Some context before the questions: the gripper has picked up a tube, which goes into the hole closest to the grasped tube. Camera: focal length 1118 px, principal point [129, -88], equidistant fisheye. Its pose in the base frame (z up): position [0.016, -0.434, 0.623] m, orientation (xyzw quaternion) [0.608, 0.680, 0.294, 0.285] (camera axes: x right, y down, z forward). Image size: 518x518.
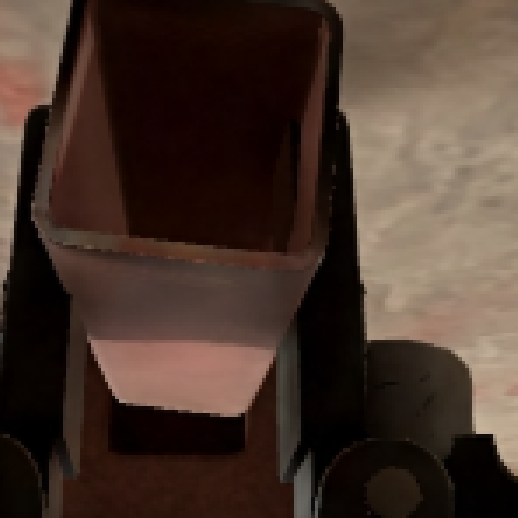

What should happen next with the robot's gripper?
Tilt the tube's tail end 10° away from the camera, pivoting on its leading end. Turn it 7° counterclockwise, as seen from its tail end. Move the tube 2.3 mm left and 2.4 mm toward the camera. Then push it straight in.

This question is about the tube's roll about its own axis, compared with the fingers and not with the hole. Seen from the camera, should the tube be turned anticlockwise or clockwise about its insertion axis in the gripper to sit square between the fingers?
Anticlockwise

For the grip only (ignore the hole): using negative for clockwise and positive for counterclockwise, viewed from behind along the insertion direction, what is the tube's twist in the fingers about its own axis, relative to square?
-6°

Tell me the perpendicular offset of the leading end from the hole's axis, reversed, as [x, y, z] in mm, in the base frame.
[0.3, -2.2, 2.5]

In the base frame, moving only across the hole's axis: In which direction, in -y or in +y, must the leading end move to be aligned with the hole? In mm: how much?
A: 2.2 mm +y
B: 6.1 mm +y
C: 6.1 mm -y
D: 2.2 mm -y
D

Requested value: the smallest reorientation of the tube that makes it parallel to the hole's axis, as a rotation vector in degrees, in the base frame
[1, -10, 1]
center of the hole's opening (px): [176, 384]
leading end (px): [188, 340]
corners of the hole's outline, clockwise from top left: [107, 316], [247, 316], [249, 453], [101, 453]
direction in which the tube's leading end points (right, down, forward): [0.04, 0.53, 0.85]
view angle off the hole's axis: 18°
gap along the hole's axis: 17.7 mm
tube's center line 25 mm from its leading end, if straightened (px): [187, 285]
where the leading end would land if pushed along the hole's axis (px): [188, 371]
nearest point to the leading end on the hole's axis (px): [175, 353]
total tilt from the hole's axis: 10°
